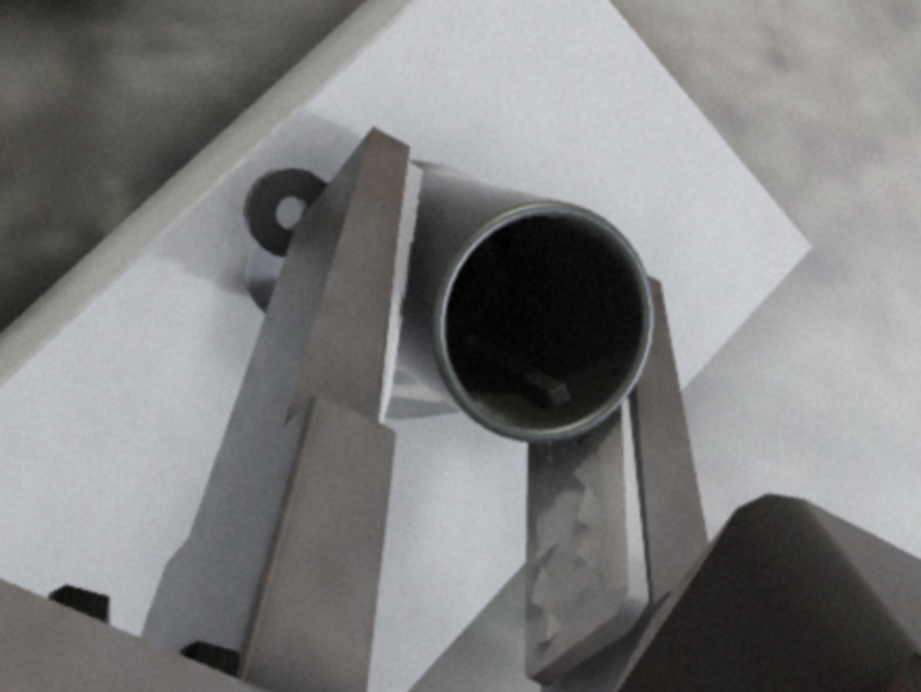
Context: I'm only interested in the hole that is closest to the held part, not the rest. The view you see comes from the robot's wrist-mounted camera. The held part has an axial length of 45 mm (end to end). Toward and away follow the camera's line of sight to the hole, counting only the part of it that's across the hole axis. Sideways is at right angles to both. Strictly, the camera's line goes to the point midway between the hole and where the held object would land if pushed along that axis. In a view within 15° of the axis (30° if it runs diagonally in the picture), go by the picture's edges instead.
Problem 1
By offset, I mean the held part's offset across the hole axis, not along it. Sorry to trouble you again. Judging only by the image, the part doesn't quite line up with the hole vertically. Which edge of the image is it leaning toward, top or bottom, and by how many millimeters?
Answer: Top, 5.9 mm

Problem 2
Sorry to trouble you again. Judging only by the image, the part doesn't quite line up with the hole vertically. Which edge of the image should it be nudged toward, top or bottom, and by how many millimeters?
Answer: Bottom, 5.9 mm

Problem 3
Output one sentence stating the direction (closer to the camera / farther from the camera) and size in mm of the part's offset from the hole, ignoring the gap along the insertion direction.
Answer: The part is 7.1 mm closer to the camera.

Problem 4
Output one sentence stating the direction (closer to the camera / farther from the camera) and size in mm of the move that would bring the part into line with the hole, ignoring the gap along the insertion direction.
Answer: Move it 7.1 mm farther from the camera.
